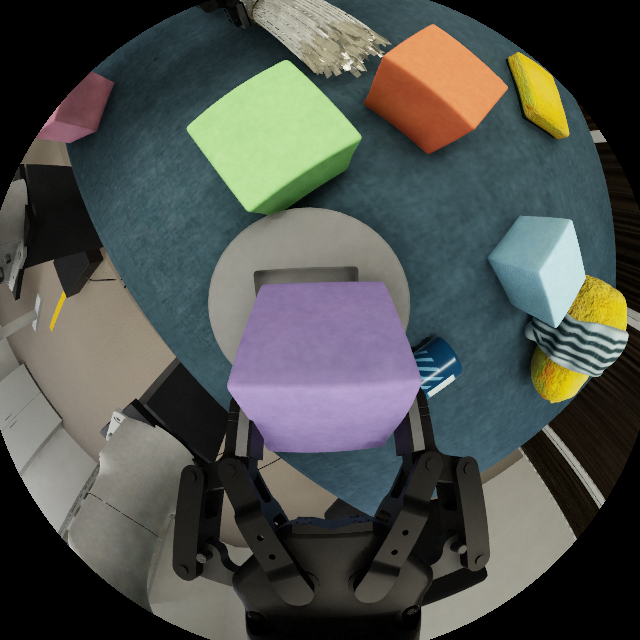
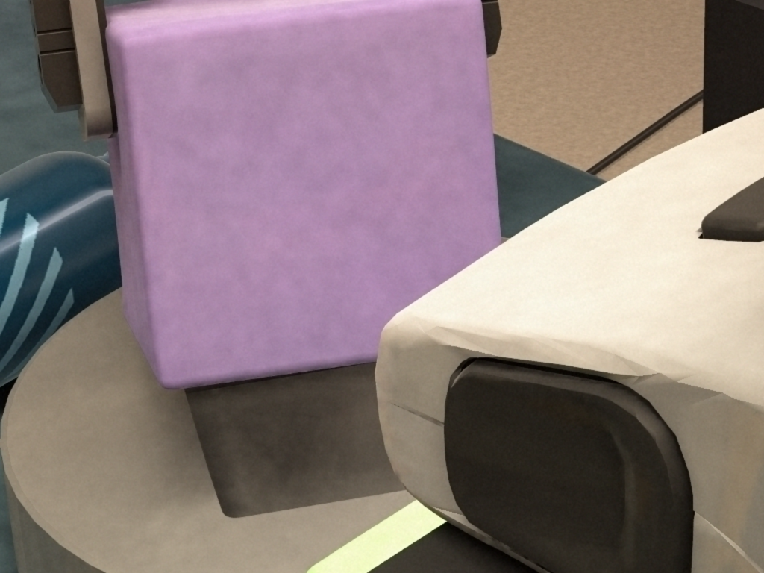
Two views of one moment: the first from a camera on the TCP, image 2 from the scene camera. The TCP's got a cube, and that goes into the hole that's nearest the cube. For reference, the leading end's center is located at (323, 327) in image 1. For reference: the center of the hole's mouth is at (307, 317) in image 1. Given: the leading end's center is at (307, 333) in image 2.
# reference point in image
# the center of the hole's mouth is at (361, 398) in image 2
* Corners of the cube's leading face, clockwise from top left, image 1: (261, 283), (383, 280), (369, 360), (278, 362)
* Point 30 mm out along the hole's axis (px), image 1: (306, 336)
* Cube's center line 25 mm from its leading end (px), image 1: (324, 356)
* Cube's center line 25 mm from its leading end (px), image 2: (295, 216)
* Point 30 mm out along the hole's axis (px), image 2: (354, 275)
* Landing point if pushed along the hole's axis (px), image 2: (312, 405)
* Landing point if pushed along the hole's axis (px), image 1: (322, 317)

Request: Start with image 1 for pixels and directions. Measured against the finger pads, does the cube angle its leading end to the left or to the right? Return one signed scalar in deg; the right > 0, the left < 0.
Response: 0

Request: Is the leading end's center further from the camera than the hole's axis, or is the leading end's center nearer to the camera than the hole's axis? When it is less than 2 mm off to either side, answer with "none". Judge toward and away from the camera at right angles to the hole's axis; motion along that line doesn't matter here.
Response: none

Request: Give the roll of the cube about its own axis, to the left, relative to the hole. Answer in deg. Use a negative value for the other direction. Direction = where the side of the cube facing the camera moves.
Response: 0

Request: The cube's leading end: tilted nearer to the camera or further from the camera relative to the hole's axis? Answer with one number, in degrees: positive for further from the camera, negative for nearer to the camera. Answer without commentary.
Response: -18

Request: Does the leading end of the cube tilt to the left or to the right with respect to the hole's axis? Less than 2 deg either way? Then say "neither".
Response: neither

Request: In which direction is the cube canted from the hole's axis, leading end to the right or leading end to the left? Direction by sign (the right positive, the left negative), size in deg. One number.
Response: 0
